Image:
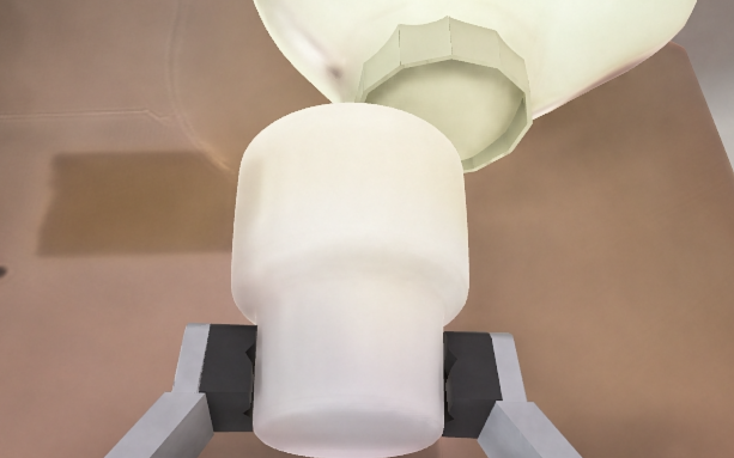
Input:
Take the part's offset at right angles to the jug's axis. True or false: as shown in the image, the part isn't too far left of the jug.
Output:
False
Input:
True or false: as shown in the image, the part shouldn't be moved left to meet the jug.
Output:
True
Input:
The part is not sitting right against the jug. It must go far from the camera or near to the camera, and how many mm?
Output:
Far from the camera, by 5.3 mm.
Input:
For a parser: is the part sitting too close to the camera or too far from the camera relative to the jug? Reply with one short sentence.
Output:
It is too close to the camera.
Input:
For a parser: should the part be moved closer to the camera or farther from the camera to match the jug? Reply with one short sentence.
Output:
It should be moved farther from the camera.
